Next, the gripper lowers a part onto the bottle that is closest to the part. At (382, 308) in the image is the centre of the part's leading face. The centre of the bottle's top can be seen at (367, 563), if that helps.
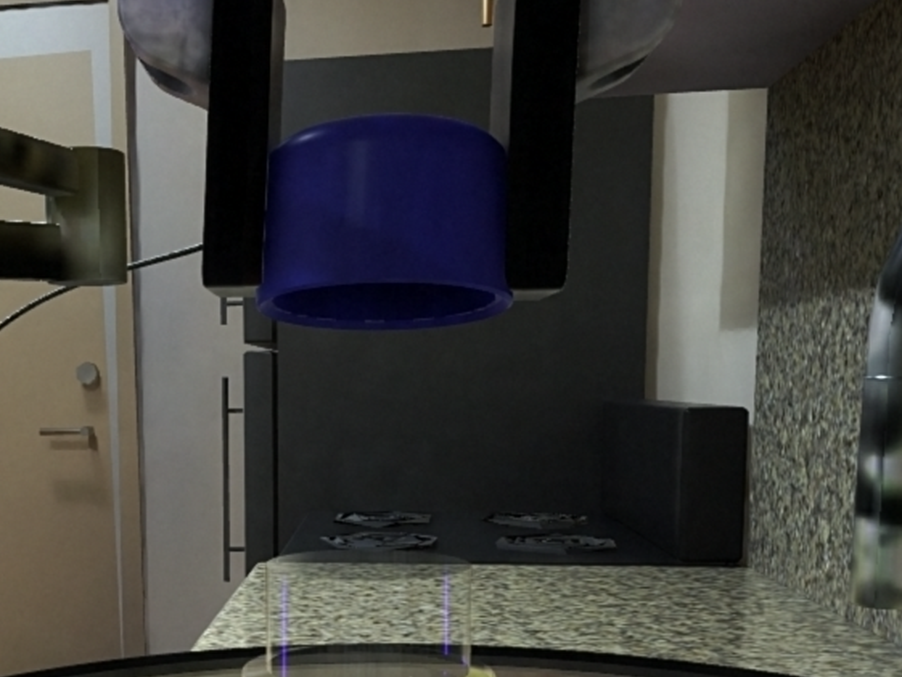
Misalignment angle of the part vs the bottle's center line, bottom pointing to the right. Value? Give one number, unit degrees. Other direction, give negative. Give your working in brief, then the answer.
Bottom at (382, 308)
20 mm back along its center line: (384, 147)
If it were straight, that would be at (382, 141)
The difference has a component of 1.7 px to the right
At about 8.29 px/mm, that's 1.7 / 8.29 = 0.2 mm
Its top leans asin(0.2 / 20) = 1° that way, so its bottom points to the left
So: -1
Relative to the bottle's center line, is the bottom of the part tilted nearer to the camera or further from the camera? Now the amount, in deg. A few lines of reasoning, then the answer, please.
If it were straight, the part would be seen about 93° from end-on
It's seen about 101° from end-on
Its top leans 101 - 93 = 8° further from the camera, so its bottom points nearer to the camera
So: 8° nearer
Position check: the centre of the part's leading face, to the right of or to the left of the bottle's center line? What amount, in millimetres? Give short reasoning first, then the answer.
Bottom at (382, 308), bottle at (367, 563)
Gap along the axis ≈ 31.5 mm
Pushed straight on, it lands at (380, 561)
Its miss has a component of 13.5 px to the right
Scale that way ≈ 8.03 px/mm
Offset = 13.5 / 8.03 = 1.7 mm
So: 1.7 mm right
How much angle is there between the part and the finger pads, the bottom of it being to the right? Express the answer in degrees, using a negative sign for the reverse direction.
1
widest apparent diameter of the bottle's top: 207 px
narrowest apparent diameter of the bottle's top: 31 px
